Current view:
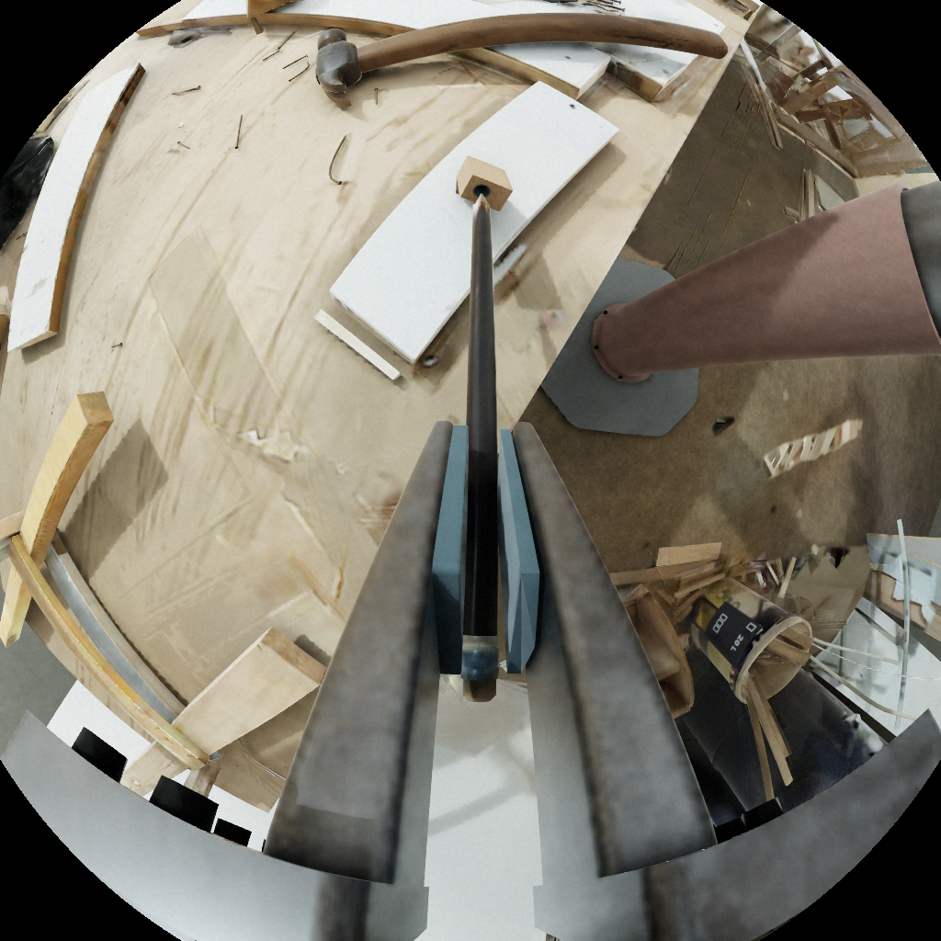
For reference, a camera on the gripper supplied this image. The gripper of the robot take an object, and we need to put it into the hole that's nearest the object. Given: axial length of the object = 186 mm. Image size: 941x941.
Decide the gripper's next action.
Tilt the object's back end 6° right, pivoting on its leading end. Shift the object 1 mm towards the camera. Then slide it straight in.

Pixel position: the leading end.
[481, 193]

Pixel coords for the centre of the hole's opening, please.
[481, 191]

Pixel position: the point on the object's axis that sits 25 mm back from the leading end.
[481, 218]

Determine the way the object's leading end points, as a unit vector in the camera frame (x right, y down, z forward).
[0.02, -0.92, 0.39]

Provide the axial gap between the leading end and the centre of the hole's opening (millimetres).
1

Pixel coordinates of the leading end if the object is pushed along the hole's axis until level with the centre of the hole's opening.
[481, 192]

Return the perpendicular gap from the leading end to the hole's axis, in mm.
1
